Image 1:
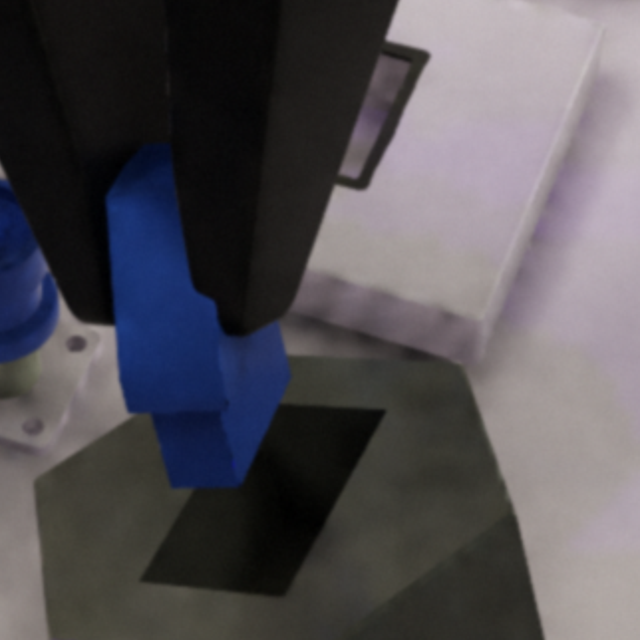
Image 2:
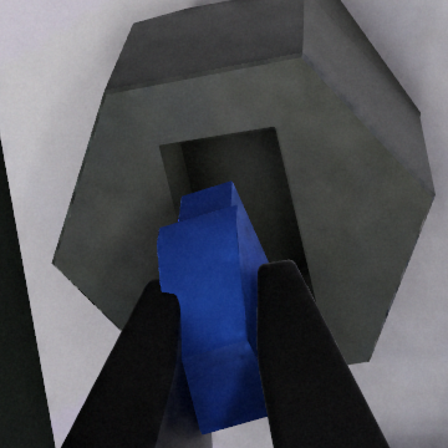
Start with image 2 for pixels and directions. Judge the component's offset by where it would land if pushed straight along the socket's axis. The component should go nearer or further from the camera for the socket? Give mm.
Further, 2 mm.

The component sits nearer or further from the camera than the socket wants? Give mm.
Nearer, 2 mm.

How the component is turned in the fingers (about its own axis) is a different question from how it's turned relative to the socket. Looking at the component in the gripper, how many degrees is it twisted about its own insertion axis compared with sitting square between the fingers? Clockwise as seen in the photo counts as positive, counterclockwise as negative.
-10°

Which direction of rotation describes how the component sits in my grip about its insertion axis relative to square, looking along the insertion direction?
Counterclockwise

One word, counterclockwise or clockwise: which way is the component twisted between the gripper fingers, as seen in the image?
counterclockwise

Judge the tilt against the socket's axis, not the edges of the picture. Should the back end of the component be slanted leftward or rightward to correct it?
It should be slanted leftward.

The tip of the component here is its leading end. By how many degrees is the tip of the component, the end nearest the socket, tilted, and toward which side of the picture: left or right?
2° to the left

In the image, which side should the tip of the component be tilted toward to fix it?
Right

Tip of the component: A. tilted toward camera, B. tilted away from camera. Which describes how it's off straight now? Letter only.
A

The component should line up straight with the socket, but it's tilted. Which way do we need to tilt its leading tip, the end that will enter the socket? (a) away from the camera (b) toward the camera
a

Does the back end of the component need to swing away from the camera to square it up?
No

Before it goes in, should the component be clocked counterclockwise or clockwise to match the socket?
clockwise
